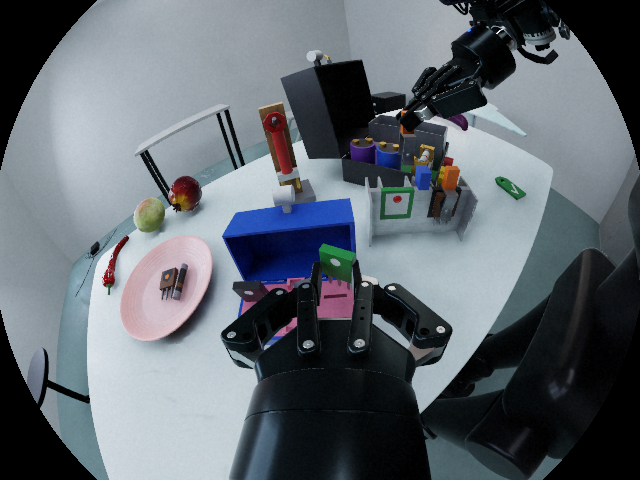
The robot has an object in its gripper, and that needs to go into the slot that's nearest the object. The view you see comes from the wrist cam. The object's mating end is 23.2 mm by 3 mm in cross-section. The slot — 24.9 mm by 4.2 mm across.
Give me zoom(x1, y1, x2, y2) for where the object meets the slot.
zoom(290, 210, 390, 310)
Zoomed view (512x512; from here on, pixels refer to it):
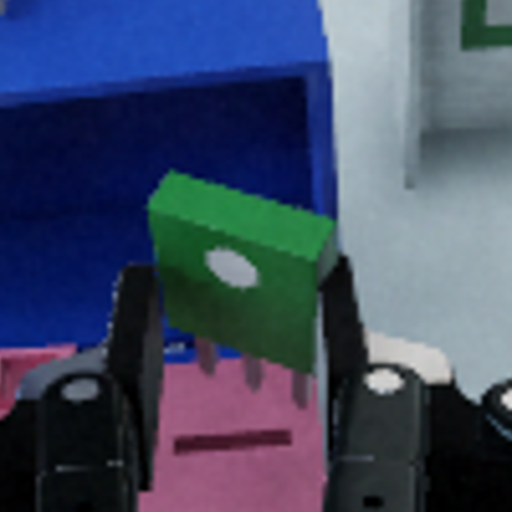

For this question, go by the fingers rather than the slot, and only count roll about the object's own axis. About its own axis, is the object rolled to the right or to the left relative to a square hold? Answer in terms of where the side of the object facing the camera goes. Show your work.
Across its bottom, its midline runs from (206, 373) to (306, 409)
Square in the fingers, that would run from (200, 393) to (310, 388)
So it's rolled about 26° to the left
Answer: Left

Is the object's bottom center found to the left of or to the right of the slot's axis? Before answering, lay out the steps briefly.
Bottom at (255, 391), slot at (231, 441)
Gap along the axis ≈ 16.5 mm
Pushed straight in, it lands at (260, 431)
Its miss has a component of 30.2 px to the right
Scale that way ≈ 4.79 px/mm
Offset = 30.2 / 4.79 = 6.3 mm
Answer: Right

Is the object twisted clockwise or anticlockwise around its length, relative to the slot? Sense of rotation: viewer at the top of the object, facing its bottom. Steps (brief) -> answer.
Across its bottom, its midline runs from (206, 373) to (306, 409)
Matched to the slot, that would run from (200, 395) to (310, 387)
So it's rolled about 27° clockwise
Answer: Clockwise
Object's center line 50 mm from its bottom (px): (241, 229)
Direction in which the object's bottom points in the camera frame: [0.11, 0.69, 0.71]
